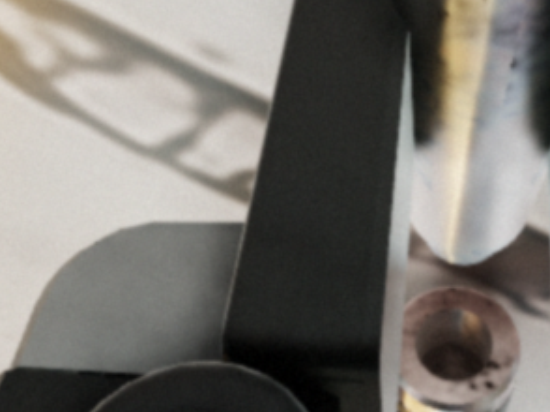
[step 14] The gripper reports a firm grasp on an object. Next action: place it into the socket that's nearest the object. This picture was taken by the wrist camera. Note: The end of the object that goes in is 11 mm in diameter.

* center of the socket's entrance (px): (454, 344)
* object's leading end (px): (463, 224)
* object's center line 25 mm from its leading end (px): (472, 166)
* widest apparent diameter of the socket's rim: 78 px
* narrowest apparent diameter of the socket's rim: 72 px
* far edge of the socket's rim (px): (457, 308)
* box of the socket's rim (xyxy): [415, 308, 492, 381]
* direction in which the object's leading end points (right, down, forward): [-0.01, 0.36, 0.93]
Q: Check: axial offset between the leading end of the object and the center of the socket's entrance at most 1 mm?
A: no
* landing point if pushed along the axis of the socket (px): (453, 335)
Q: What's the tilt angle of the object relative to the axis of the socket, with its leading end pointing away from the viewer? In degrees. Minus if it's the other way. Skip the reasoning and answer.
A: 16.8
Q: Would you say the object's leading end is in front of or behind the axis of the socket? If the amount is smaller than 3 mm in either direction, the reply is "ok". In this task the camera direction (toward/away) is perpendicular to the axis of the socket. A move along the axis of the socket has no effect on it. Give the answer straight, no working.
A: ok
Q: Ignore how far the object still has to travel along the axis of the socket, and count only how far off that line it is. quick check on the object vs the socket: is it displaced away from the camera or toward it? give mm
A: away from the camera, 1.5 mm
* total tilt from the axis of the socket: 16.8°
